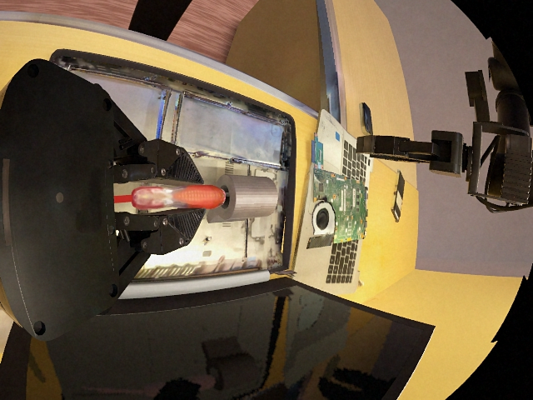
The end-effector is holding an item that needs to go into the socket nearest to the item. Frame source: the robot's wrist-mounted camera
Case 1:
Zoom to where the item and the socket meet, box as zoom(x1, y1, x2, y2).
zoom(110, 160, 260, 310)
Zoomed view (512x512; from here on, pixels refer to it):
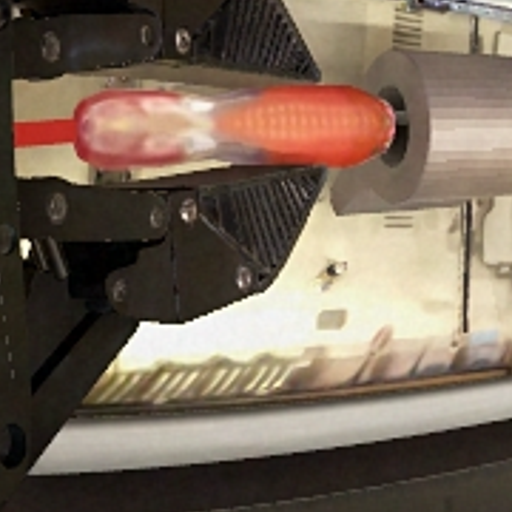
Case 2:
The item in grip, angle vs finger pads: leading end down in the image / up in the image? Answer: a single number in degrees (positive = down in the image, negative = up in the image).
1
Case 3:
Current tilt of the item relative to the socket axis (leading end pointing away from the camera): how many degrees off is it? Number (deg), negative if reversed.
0
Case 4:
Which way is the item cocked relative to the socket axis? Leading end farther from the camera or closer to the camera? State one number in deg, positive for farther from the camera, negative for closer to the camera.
0
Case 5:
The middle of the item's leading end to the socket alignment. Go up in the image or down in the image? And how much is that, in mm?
Down, 0.7 mm
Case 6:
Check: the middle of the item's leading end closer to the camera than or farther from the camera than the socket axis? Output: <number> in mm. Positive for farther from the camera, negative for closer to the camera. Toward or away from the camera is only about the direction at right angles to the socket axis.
-8.0
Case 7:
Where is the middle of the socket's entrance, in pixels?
(389, 126)
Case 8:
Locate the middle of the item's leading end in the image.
(386, 124)
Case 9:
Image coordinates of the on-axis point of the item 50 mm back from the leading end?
(221, 128)
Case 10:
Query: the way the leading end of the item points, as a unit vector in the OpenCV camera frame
[0.77, -0.03, 0.64]
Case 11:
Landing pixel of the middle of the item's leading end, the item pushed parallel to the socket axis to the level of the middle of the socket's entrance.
(402, 124)
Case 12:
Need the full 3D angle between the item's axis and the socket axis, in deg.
1°
